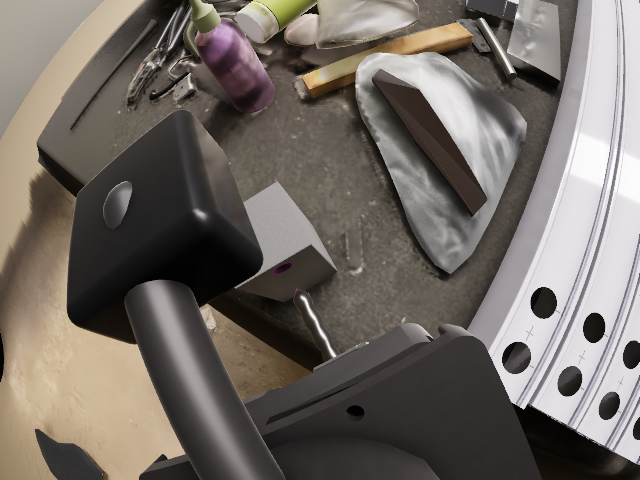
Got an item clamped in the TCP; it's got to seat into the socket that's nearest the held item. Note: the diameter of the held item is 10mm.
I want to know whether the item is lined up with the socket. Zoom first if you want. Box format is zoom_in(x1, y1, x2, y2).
zoom_in(250, 250, 360, 360)
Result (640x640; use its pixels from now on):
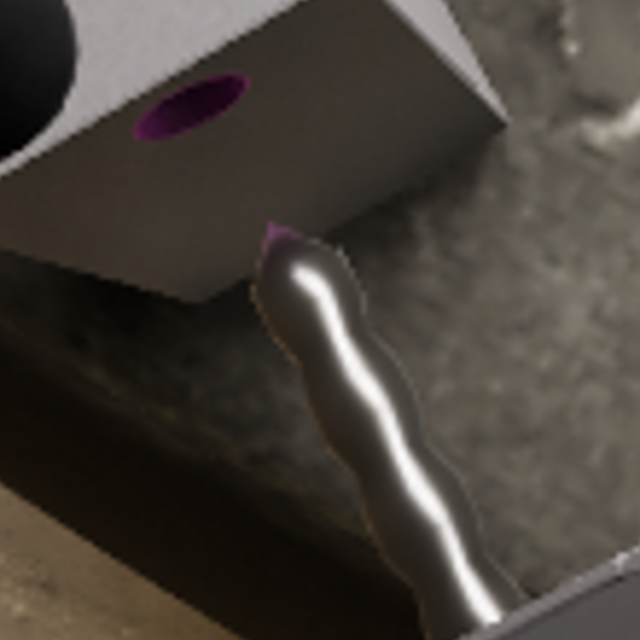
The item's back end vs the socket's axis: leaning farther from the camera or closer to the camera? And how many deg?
Closer, 1°
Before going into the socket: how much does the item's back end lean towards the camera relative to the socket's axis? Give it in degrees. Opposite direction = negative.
+1
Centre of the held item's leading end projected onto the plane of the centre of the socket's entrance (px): [208, 99]
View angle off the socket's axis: 71°
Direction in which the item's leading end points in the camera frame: [-0.46, -0.81, 0.36]
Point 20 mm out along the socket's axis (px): [280, 285]
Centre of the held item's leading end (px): [269, 221]
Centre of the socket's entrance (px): [191, 107]
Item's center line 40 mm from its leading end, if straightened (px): [462, 592]
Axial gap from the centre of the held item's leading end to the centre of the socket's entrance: 14 mm
